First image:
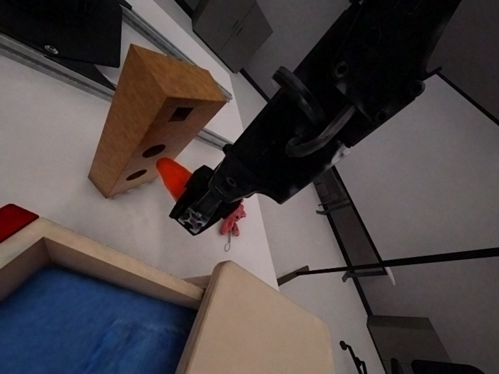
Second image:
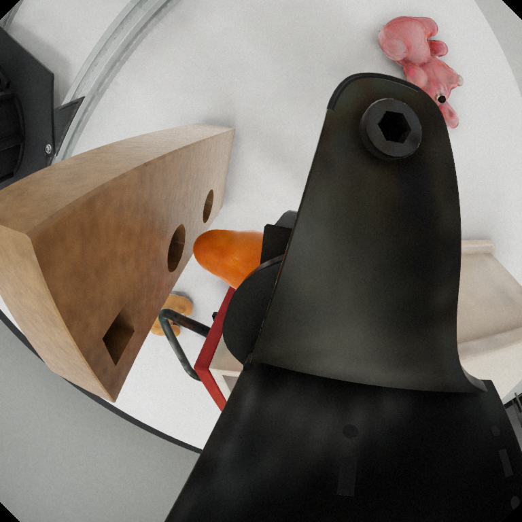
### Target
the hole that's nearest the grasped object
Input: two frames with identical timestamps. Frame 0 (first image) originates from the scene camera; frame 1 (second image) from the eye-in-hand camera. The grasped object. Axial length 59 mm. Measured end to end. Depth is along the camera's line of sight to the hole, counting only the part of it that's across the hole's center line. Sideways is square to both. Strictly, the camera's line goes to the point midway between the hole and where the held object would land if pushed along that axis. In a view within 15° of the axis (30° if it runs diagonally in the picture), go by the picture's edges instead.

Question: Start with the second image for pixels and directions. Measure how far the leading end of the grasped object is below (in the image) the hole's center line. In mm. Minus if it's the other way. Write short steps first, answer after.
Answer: Leading end at (194, 244), hole at (176, 248)
Gap along the axis ≈ 6.4 mm
Pushed straight in, it lands at (180, 240)
Its miss has a component of 8.2 px up in the image
Scale that way ≈ 2.55 px/mm
Offset = 8.2 / 2.55 = 3.2 mm
Answer: -3.2
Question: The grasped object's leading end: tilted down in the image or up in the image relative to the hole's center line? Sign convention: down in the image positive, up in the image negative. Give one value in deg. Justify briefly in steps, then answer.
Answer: Leading end at (194, 244)
20 mm back along its center line: (242, 259)
If it were straight, that would be at (244, 255)
The difference has a component of 4.5 px down in the image
At about 2.65 px/mm, that's 4.5 / 2.65 = 1.7 mm
Its tail end leans asin(1.7 / 20) = 5° that way, so its leading end points up in the image
Answer: -5
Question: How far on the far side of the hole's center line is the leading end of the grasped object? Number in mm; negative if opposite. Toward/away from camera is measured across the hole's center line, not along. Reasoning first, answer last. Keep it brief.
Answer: The second image: leading end at (194, 244), hole at (176, 248)
The first image: leading end at (159, 159), hole at (154, 151)
Let g be the gap along the axis, d the offset away from the second image's camera, and s the offset downward in the second image
s ≈ -3.2 mm
In the second image it looks 6.6 mm out along the axis: 0.95 g + 0.31 d + 0.01 s = 6.6
In the first image it looks -0.6 mm across the axis (right is positive): -0.95 d - 0.32 s = -0.6
Solving: g = 6.4 mm, d = 1.7 mm
Answer: +1.7
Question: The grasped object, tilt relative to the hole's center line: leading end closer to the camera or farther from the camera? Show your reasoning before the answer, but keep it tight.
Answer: If it were straight, the grasped object would be seen about 76° from end-on
It's seen about 67° from end-on
Its tail end leans 76 - 67 = 9° closer to the camera, so its leading end points farther from the camera
Answer: Farther
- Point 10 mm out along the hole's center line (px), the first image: (162, 161)
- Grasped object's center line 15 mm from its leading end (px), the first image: (172, 173)
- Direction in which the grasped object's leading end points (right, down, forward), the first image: [-0.67, -0.74, -0.06]
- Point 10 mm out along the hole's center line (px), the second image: (200, 254)
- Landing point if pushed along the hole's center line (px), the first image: (154, 152)
